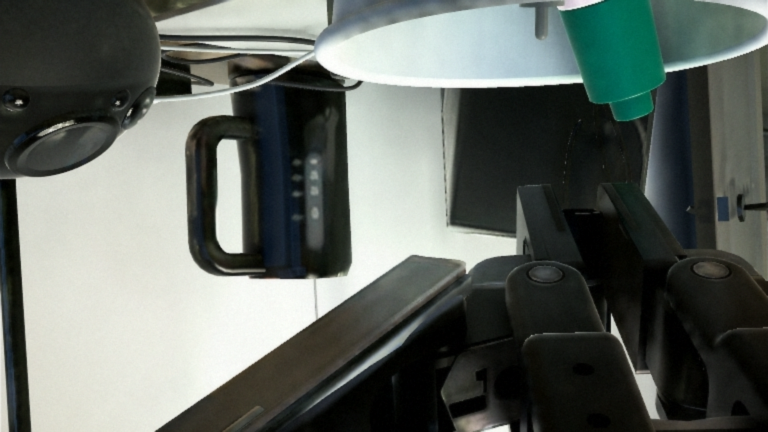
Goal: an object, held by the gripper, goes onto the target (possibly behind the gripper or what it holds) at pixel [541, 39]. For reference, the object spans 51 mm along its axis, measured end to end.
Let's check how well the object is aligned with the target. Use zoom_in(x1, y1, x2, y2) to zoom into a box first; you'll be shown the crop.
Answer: zoom_in(410, 0, 750, 340)
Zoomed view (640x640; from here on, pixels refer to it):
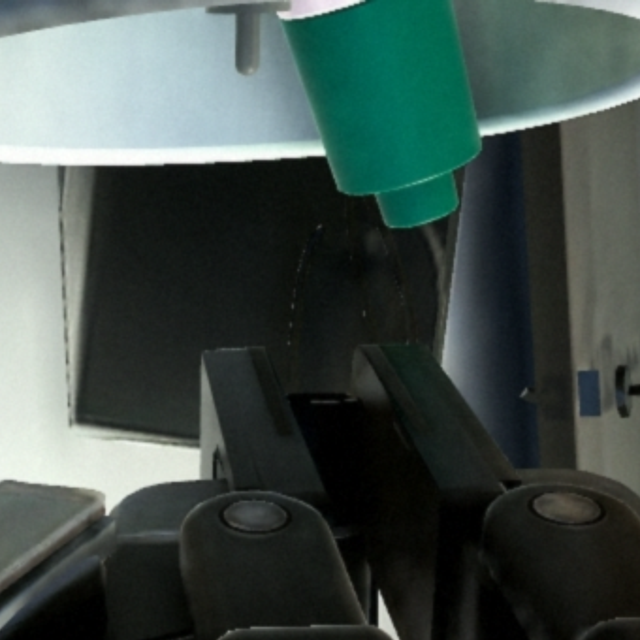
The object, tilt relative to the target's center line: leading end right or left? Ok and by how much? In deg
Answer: right, 2°
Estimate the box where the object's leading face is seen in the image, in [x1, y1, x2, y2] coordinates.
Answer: [251, 392, 368, 402]
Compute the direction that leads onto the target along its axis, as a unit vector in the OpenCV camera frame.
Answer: [-0.05, -1.00, -0.01]
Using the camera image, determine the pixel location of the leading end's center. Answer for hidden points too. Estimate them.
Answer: (309, 397)
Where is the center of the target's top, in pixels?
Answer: (248, 74)
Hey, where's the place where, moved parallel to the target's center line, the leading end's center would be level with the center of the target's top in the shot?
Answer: (294, 70)
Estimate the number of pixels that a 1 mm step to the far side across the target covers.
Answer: 1.8
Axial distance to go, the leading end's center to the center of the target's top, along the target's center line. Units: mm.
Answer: 35 mm
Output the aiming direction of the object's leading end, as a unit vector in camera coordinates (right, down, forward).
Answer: [-0.04, -0.99, -0.09]
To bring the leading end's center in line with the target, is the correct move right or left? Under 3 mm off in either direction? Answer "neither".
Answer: left
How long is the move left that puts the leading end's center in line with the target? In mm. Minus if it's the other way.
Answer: 5
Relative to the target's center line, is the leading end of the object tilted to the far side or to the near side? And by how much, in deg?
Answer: near side, 4°
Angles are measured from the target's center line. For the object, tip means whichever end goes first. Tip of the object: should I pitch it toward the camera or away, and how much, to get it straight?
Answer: Away, 4°
